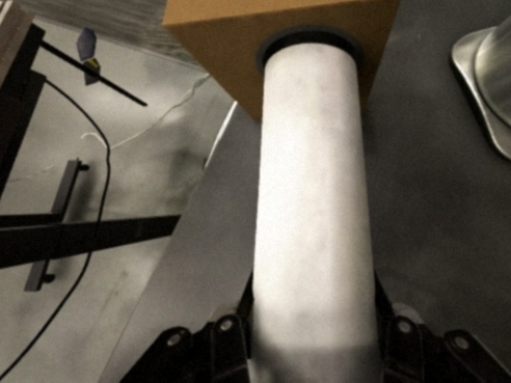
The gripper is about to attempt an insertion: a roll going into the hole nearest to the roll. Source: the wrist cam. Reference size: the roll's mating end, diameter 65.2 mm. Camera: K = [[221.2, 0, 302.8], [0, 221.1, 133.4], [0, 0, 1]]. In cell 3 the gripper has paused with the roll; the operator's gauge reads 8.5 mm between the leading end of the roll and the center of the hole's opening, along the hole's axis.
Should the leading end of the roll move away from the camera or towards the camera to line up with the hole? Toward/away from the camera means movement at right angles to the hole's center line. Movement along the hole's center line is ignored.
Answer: away
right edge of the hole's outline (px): [356, 63]
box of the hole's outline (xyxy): [262, 30, 357, 88]
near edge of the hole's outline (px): [307, 30]
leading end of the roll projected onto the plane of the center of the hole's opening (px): [309, 63]
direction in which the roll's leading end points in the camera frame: [0.00, -0.95, 0.30]
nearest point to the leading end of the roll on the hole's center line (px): [309, 75]
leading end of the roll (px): [310, 73]
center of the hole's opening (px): [309, 65]
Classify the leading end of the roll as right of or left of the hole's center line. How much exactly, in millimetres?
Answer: right, 0.5 mm
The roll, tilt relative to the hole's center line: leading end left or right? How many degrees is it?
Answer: right, 1 degree
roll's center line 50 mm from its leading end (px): [311, 140]
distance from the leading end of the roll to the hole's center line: 2.9 mm
